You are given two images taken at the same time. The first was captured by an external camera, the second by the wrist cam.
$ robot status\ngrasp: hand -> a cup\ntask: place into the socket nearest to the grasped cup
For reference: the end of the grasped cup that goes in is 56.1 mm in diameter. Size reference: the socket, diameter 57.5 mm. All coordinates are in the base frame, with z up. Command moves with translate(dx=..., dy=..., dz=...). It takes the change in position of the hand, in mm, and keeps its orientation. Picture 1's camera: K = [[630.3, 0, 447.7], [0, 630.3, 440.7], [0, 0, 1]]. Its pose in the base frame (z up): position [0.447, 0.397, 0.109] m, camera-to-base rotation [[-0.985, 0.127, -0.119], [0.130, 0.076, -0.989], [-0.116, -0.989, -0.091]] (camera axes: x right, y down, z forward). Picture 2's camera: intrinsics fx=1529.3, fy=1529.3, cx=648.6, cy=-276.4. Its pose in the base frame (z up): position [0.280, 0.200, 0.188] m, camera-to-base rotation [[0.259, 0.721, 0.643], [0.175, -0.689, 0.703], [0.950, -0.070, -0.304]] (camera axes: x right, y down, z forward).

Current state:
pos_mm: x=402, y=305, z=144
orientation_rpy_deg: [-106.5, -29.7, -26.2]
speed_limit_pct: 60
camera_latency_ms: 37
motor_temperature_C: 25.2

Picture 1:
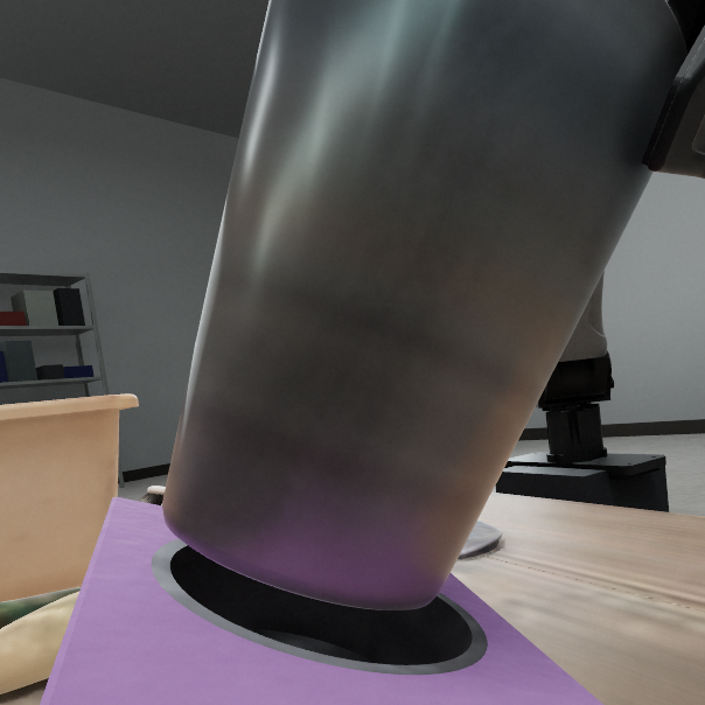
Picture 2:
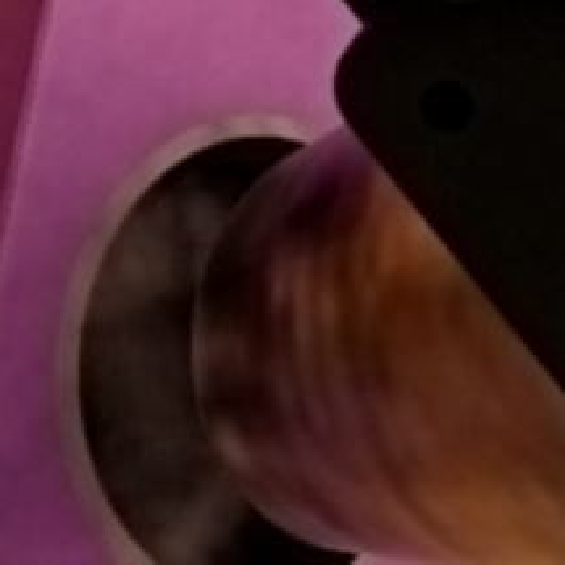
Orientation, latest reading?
[-106.5, -29.7, -26.2]

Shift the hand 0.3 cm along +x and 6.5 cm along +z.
translate(dx=3, dy=0, dz=65)
